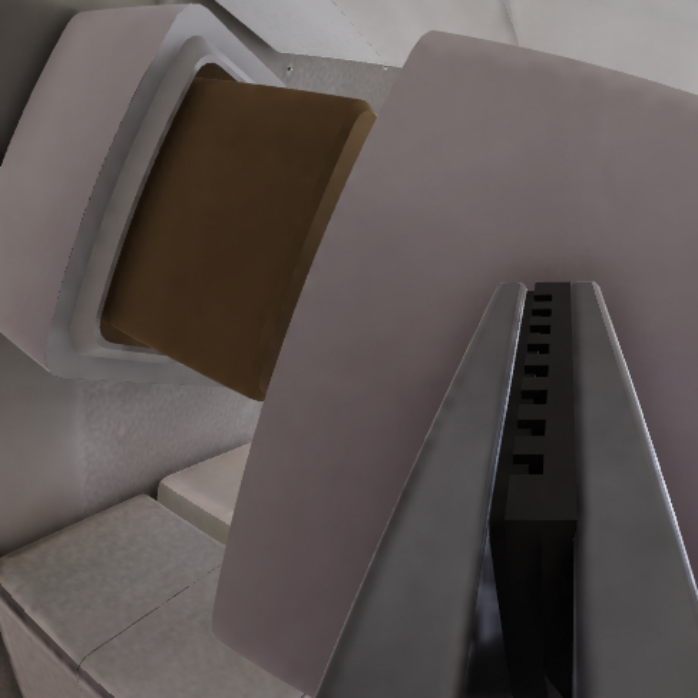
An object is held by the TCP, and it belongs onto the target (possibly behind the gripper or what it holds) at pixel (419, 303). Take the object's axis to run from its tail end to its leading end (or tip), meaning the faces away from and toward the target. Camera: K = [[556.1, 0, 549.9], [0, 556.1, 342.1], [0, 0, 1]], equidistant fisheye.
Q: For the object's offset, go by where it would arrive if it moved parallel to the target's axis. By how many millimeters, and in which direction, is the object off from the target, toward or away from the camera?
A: 22.8 mm toward the camera
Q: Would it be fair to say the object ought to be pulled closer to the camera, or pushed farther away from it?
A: pushed
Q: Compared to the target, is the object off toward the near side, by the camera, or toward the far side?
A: Toward the near side, 22.8 mm.
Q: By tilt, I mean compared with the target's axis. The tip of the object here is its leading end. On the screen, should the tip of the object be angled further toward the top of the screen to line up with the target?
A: No
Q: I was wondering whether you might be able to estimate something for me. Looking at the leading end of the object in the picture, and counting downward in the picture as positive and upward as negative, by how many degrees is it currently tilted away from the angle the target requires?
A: -1.5°
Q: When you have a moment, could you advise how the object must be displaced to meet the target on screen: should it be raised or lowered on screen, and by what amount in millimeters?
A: Raised, 19.0 mm
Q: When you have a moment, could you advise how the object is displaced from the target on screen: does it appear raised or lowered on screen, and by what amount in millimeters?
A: Lowered, 19.0 mm
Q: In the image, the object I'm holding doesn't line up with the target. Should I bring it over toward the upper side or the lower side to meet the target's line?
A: upper
